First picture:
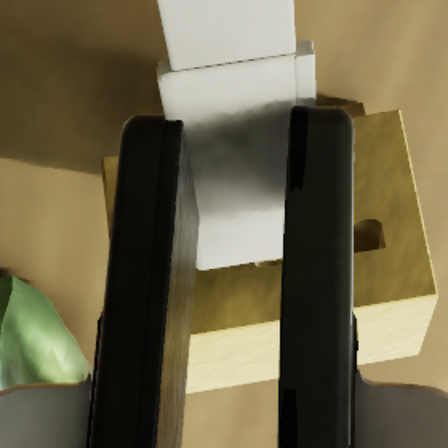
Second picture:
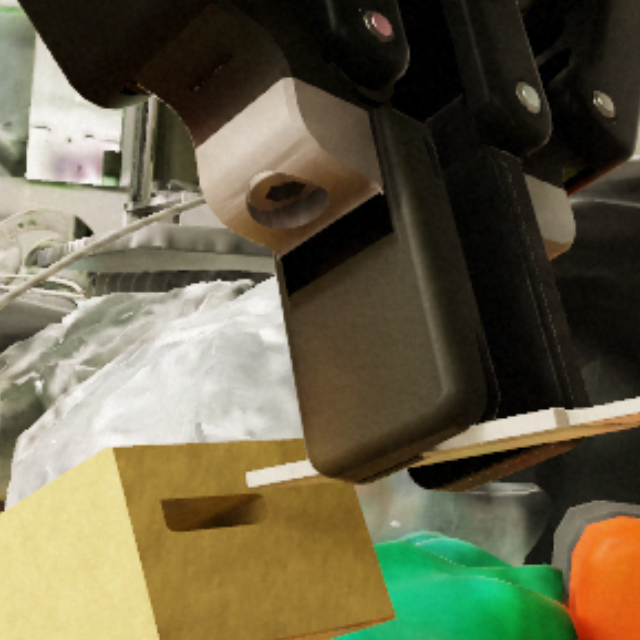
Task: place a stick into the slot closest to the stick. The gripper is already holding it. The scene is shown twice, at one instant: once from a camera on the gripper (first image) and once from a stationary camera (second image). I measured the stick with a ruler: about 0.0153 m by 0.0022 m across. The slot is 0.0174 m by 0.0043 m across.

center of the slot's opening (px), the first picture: (318, 243)
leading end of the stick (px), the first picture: (255, 256)
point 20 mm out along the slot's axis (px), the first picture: (315, 199)
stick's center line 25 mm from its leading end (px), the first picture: (244, 156)
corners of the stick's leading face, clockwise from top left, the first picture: (194, 257), (313, 239), (316, 254), (196, 273)
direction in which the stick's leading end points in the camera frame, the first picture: [0.02, 0.53, 0.85]
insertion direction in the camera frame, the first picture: [0.04, 0.35, 0.94]
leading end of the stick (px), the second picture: (290, 477)
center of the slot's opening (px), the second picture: (217, 511)
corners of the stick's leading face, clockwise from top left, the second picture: (244, 473), (332, 465), (334, 482), (246, 490)
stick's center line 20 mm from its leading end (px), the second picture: (411, 454)
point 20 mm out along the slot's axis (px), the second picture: (327, 457)
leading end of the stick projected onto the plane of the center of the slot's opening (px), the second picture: (259, 492)
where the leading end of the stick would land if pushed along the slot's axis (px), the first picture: (258, 267)
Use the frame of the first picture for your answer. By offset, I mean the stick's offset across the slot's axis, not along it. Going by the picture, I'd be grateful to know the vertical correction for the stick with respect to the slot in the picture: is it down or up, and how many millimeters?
Up, 3.2 mm
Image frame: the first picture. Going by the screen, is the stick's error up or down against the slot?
The error is down on the screen.
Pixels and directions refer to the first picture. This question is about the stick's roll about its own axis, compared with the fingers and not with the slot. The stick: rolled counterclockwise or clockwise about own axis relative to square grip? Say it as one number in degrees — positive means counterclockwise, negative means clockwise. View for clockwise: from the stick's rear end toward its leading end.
11
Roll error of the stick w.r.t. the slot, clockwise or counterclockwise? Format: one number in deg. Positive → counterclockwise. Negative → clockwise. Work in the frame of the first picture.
0
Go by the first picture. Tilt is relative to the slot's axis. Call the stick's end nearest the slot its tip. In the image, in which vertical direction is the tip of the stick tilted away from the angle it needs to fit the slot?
Down
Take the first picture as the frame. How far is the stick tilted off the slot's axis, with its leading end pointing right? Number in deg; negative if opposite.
-1
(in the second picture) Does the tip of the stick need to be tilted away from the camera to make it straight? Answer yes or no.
no
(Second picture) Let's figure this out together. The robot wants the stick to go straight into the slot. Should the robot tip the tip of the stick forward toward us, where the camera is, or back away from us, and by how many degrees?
Forward toward us, 5 degrees.
